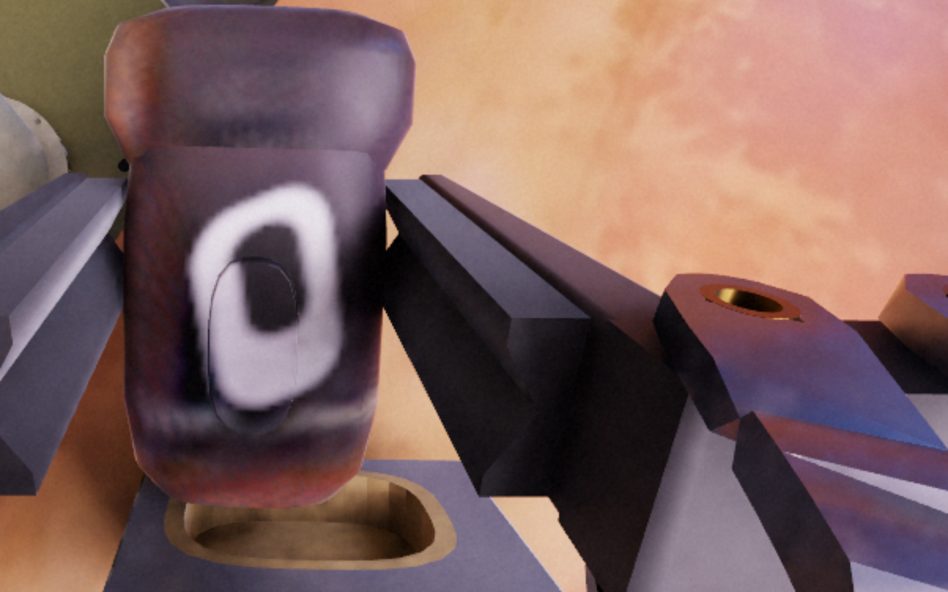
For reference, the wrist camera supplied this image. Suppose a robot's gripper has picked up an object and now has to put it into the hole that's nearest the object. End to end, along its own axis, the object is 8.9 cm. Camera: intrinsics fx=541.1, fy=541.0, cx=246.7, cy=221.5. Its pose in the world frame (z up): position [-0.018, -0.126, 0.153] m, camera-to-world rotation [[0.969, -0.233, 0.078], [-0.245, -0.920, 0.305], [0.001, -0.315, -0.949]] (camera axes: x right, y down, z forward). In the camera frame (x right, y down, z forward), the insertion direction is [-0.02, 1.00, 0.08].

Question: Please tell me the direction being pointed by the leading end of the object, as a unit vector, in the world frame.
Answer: [-0.25, -0.88, -0.41]
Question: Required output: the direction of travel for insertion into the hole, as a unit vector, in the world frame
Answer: [-0.24, -0.89, -0.39]
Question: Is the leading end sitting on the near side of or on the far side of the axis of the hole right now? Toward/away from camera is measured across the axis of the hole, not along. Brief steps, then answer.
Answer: Leading end at [247, 486], hole at [306, 511]
Gap along the axis ≈ 0.4 mm
Pushed straight in, it lands at [247, 489]
Its miss has a component of 19.0 px to the far side
Scale that way ≈ 3.09 px/mm
Offset = 19.0 / 3.09 = 6.1 mm
So: Far side
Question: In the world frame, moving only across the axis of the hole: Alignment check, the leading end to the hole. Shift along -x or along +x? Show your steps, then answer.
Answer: Move right ≈ 11.3 mm, along [0.96, -0.29, 0.06]
Move to the far side ≈ -6.1 mm, along [0.16, 0.36, -0.92]
x: 11.3 × 0.96 + -6.1 × 0.16 = 9.9 mm
So: +x
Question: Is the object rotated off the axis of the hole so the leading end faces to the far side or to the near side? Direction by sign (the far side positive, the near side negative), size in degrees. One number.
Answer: 1
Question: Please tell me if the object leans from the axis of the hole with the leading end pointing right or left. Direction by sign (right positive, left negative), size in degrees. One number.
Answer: -1
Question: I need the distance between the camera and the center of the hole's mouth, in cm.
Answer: 11.4 cm
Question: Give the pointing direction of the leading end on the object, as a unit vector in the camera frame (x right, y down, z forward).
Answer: [-0.03, 0.99, 0.10]
